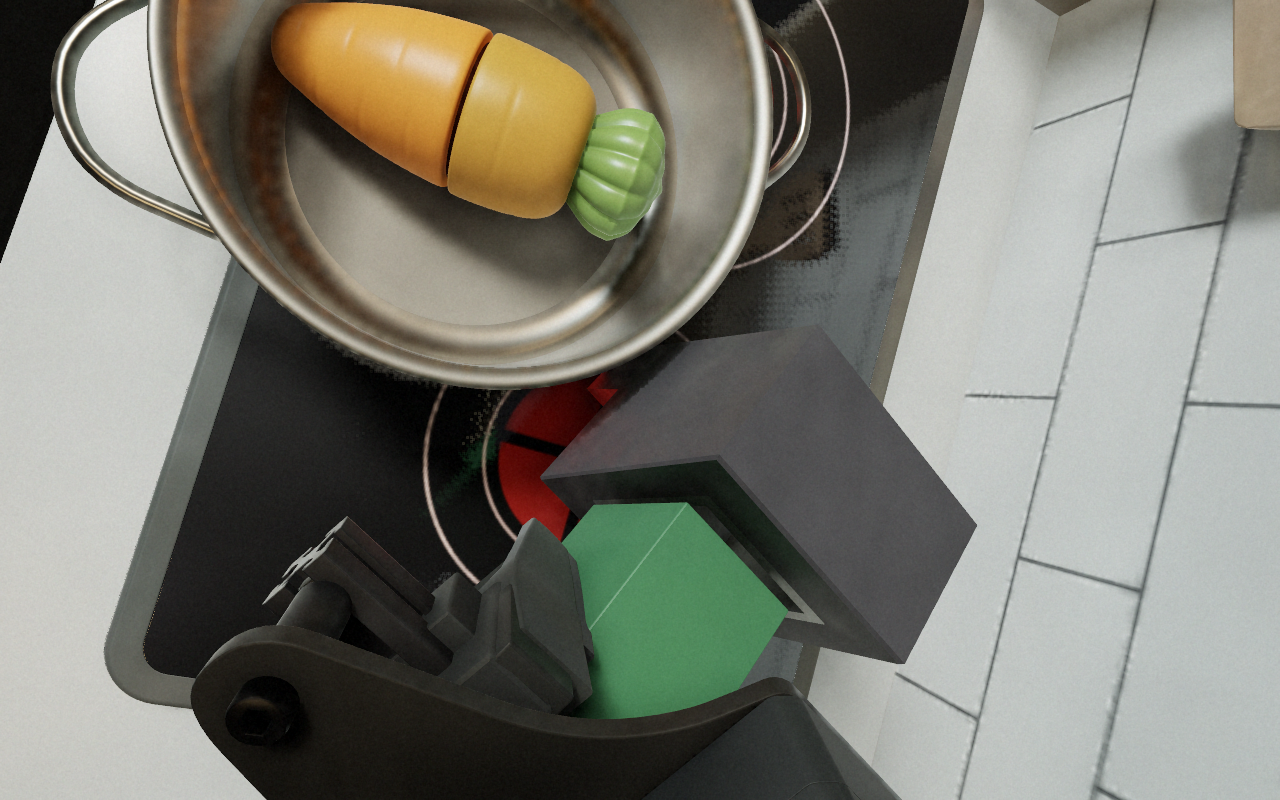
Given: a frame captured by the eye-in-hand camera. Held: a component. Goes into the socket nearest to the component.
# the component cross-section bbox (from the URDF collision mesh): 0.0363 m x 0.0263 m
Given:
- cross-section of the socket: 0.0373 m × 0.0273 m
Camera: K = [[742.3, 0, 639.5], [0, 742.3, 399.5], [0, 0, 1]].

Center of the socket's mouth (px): (696, 556)
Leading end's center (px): (682, 552)
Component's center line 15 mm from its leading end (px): (632, 618)
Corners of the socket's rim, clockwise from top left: (606, 507), (706, 505), (804, 613), (689, 593)
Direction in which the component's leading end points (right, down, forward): [0.60, -0.68, 0.42]
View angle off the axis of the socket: 71°
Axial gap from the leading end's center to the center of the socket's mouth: 3.2 mm
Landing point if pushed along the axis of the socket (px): (692, 538)

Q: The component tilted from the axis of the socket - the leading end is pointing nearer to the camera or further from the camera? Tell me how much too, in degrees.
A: Nearer, 1°

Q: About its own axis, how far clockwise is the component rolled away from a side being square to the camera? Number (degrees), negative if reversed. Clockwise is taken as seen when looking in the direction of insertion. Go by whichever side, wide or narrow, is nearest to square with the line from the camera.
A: 25

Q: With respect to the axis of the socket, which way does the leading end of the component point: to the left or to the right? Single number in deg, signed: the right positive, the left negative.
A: 0

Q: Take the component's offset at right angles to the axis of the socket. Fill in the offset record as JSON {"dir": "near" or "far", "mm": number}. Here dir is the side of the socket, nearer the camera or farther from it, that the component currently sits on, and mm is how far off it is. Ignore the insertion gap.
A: {"dir": "near", "mm": 6.3}

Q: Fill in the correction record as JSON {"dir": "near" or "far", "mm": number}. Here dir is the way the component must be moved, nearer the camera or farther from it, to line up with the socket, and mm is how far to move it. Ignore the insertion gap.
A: {"dir": "far", "mm": 6.3}

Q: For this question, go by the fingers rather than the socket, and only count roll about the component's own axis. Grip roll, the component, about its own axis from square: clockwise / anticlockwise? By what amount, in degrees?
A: Anticlockwise, 2°

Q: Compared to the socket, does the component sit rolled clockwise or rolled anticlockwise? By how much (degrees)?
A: Anticlockwise, 1°
